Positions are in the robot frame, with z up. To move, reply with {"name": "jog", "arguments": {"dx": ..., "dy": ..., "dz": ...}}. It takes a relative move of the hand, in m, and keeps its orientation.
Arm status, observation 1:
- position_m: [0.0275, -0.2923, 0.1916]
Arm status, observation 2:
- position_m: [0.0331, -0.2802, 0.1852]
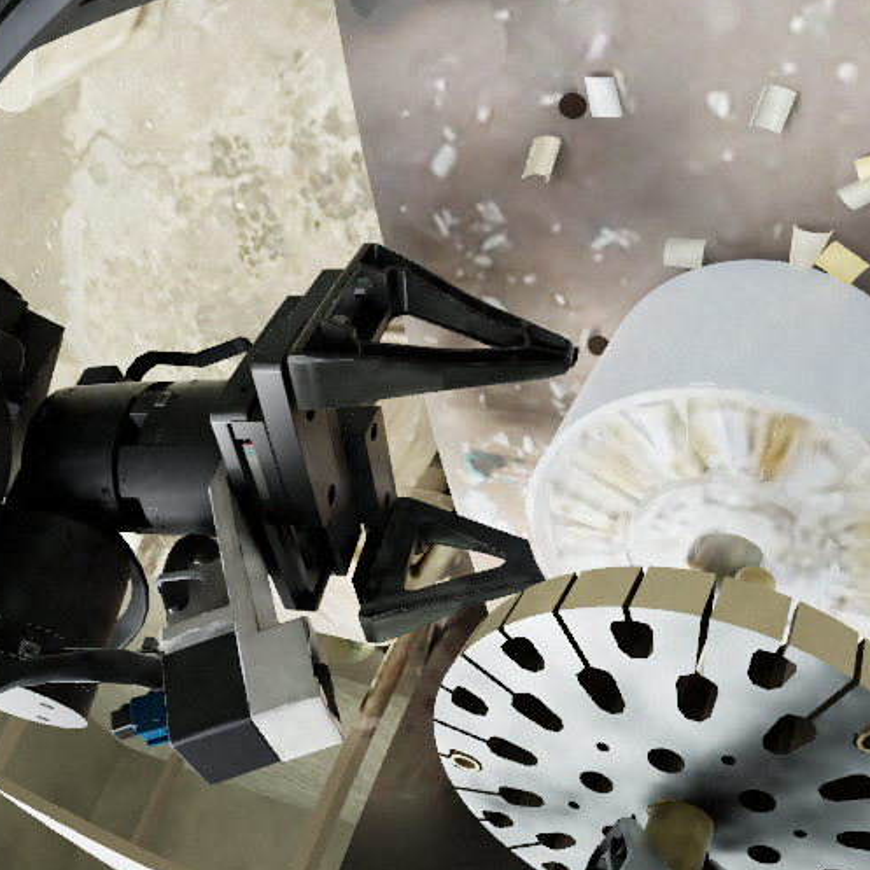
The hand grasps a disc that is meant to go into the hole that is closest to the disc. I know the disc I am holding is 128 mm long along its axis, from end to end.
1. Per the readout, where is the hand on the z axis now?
0.1852 m
